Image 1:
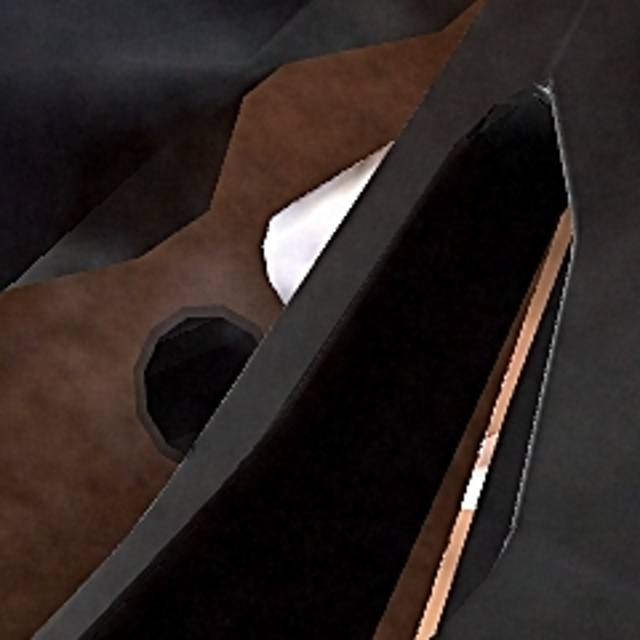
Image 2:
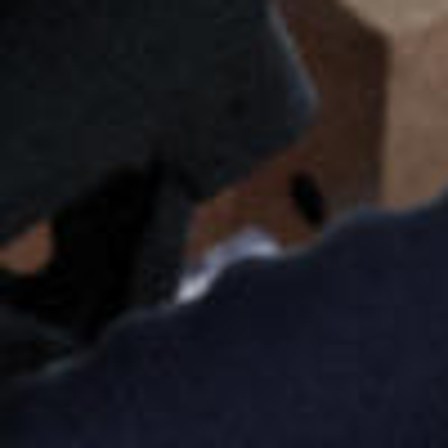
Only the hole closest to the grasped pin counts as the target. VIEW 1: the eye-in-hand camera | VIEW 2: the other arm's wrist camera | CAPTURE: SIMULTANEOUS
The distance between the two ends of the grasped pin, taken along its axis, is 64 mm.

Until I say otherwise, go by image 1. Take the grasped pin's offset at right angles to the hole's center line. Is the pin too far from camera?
Yes

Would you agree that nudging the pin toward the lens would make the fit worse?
No

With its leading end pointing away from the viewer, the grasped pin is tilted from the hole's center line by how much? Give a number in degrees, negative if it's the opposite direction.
-14

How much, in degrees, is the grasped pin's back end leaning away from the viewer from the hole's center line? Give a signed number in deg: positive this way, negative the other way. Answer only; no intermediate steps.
14
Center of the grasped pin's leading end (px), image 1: (306,272)
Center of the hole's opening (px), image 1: (210,388)
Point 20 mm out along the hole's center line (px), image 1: (384,323)
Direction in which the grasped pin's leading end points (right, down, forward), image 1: [-0.64, 0.48, 0.61]
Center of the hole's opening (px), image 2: (307,200)
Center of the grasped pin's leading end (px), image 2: (271,247)
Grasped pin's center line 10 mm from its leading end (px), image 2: (209,282)
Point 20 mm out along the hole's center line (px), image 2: (189,253)
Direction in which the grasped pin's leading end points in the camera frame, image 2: [0.80, -0.48, 0.35]
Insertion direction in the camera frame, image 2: [0.74, -0.36, 0.57]
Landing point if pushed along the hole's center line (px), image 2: (303,232)
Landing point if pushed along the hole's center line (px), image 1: (261,292)
